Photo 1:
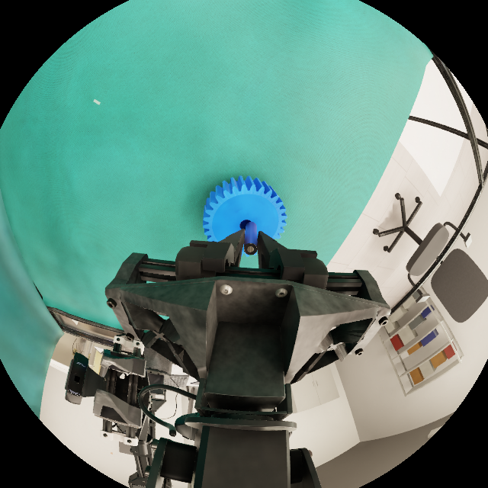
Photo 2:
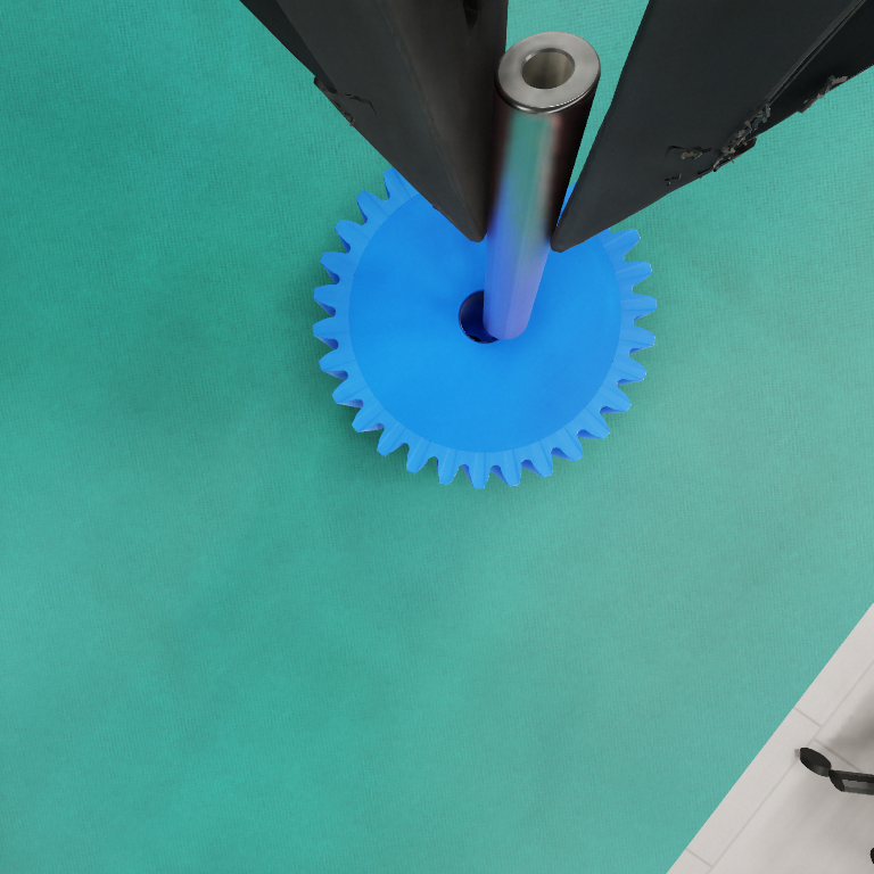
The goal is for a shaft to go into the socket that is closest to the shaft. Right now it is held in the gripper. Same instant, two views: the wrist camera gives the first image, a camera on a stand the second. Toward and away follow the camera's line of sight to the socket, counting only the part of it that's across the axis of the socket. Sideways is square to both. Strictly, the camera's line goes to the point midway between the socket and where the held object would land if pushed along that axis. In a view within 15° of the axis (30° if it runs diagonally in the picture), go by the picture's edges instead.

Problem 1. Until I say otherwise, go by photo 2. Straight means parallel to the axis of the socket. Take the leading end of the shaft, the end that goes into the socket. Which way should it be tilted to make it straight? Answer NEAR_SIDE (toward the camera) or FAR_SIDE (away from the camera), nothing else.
FAR_SIDE

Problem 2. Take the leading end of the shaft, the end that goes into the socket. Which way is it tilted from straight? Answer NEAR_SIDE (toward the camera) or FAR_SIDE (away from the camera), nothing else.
NEAR_SIDE

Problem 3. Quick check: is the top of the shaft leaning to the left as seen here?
Yes.

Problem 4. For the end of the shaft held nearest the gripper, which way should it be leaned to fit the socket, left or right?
right
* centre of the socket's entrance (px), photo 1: (246, 225)
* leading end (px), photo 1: (251, 226)
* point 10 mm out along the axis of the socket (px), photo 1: (247, 230)
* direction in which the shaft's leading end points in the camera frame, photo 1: [0.05, -0.45, 0.89]
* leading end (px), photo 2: (505, 319)
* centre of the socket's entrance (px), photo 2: (485, 316)
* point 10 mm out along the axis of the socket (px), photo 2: (490, 303)
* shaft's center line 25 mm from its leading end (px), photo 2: (516, 251)
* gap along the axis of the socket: 3.0 mm
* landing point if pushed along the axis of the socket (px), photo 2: (503, 323)
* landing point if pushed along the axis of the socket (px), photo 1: (250, 225)

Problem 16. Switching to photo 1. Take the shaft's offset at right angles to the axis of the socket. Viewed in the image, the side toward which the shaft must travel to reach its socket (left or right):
Left

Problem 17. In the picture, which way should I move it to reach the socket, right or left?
left
